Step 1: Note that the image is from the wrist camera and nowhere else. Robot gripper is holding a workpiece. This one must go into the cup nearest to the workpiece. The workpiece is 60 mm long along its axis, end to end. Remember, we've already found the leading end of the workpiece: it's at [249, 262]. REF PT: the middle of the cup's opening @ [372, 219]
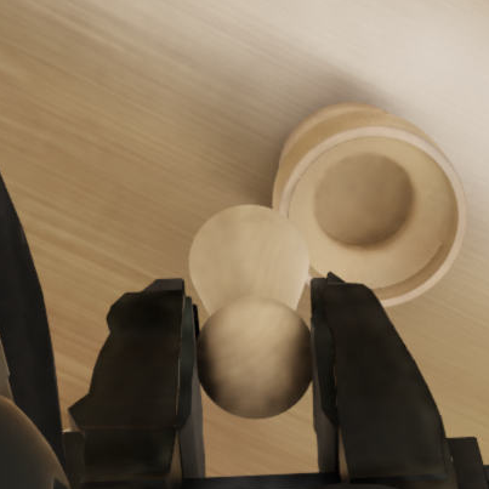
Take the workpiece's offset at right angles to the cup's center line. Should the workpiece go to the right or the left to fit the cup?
It should go to the right.
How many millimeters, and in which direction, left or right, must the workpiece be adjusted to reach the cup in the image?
30 mm, right
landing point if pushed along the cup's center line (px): [246, 204]
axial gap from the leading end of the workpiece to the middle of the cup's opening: 48 mm
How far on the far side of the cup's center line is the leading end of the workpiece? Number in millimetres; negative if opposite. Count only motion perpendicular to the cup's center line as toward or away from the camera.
-12
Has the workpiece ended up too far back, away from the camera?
No
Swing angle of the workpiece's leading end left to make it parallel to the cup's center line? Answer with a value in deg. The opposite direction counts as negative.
0
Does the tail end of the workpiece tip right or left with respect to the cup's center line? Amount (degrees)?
0 degrees
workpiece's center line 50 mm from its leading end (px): [255, 358]
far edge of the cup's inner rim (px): [392, 297]
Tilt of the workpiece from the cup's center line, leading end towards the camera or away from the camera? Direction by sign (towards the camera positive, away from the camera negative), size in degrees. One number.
1
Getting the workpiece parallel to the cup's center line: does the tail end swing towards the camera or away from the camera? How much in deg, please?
towards, 1 degree
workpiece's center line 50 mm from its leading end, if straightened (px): [253, 352]
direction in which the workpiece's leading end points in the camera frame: [-0.01, -0.23, 0.97]
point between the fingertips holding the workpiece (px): [254, 331]
